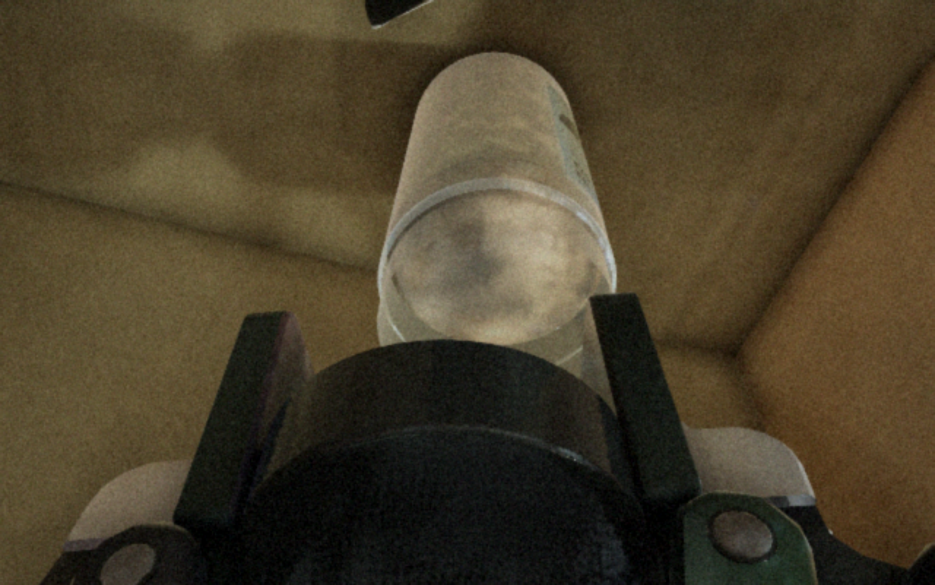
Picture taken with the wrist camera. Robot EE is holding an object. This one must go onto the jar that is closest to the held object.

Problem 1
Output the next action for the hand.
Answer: Move the object 7 mm to the right and 2 mm away from the viewer. Then slide it straight on.
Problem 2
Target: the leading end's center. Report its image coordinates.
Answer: (447, 475)
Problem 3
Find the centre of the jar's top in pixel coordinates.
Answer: (497, 332)
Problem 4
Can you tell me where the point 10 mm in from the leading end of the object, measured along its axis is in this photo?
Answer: (444, 548)
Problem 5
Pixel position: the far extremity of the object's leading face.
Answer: (451, 577)
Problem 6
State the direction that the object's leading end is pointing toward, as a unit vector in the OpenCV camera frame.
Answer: [0.01, -0.59, 0.81]
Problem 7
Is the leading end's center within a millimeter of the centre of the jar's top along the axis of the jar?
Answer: no
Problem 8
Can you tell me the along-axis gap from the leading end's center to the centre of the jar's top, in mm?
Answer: 31
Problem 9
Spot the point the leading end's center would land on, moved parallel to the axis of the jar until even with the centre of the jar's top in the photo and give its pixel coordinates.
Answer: (454, 321)
